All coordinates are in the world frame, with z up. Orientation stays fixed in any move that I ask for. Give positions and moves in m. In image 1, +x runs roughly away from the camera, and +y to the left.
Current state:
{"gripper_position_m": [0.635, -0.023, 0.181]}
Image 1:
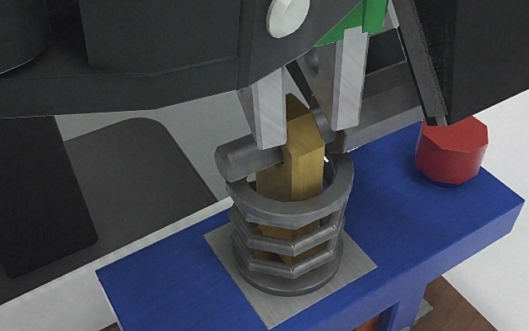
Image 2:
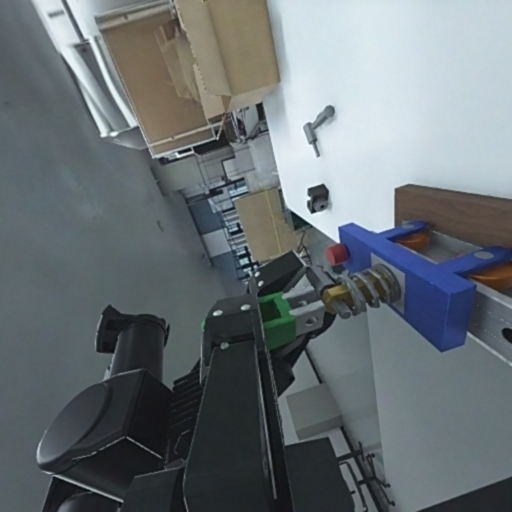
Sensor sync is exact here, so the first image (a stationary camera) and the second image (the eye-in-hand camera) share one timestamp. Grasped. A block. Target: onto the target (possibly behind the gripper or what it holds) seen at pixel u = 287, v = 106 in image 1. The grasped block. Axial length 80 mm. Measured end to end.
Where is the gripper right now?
[0.635, -0.023, 0.181]
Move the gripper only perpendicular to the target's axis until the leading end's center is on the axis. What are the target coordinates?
[0.637, -0.023, 0.181]
